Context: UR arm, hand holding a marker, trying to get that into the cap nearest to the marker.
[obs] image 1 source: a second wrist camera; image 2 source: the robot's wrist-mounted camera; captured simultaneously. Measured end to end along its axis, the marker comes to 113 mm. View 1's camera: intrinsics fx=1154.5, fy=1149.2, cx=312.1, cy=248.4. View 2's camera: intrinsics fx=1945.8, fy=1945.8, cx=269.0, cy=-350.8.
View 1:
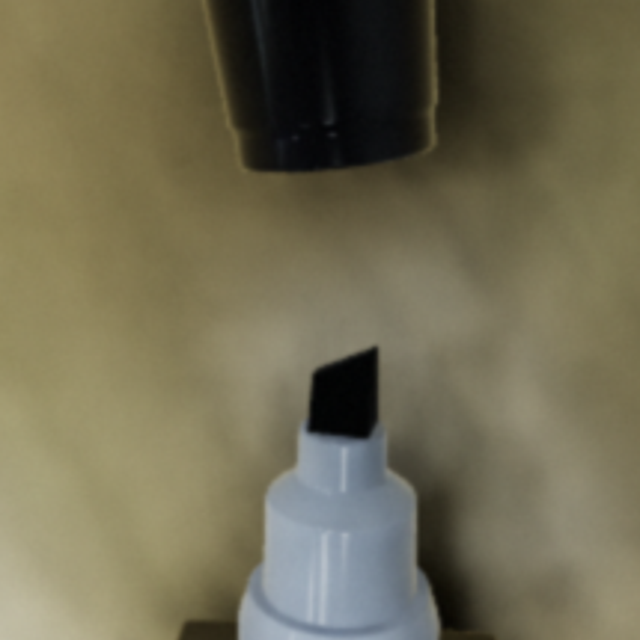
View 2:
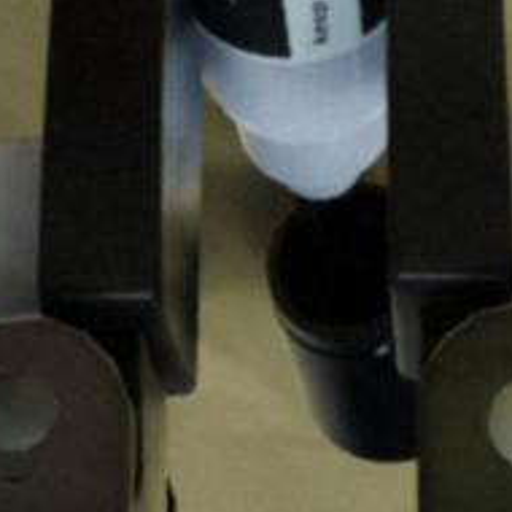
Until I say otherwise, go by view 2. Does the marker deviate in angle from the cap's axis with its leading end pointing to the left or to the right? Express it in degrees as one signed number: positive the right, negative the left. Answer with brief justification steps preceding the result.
Leading end at (315, 209)
20 mm back along its center line: (296, 68)
If it were straight, that would be at (260, 81)
The difference has a component of 37.6 px to the right
At about 13.29 px/mm, that's 37.6 / 13.29 = 2.8 mm
Its tail end leans asin(2.8 / 20) = 8° that way, so its leading end points to the left
So: -8
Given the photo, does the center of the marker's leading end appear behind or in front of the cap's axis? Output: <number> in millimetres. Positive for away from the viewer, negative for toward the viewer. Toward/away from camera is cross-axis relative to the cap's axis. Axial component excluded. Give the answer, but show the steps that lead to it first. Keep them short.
View 2: leading end at (315, 209), cap at (348, 257)
View 1: leading end at (356, 346), cap at (337, 155)
Let g be the gap along the axis, d the offset away from view 2's camera, and s the offset to the right in view 2
s ≈ -1.0 mm
In view 2 it looks 4.5 mm out along the axis: 0.49 g + 0.87 d = 4.5
In view 1 it looks 14.8 mm out along the axis: 0.99 g - 0.12 d - 0.05 s = 14.8
Solving: g = 14.5 mm, d = -3.0 mm
So: -3.0
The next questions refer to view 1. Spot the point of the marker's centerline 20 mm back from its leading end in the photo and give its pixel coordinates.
(350, 578)
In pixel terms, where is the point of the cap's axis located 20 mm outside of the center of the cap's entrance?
(365, 400)
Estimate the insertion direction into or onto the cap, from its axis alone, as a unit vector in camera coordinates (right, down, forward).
[-0.12, -0.97, -0.21]
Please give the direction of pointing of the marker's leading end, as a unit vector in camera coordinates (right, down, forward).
[0.02, -0.97, -0.25]
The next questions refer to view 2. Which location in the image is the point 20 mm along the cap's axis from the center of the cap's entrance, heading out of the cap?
(300, 142)
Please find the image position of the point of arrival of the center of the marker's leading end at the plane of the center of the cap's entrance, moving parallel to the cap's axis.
(349, 289)
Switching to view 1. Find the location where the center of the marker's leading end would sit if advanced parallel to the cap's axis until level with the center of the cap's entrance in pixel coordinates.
(335, 161)
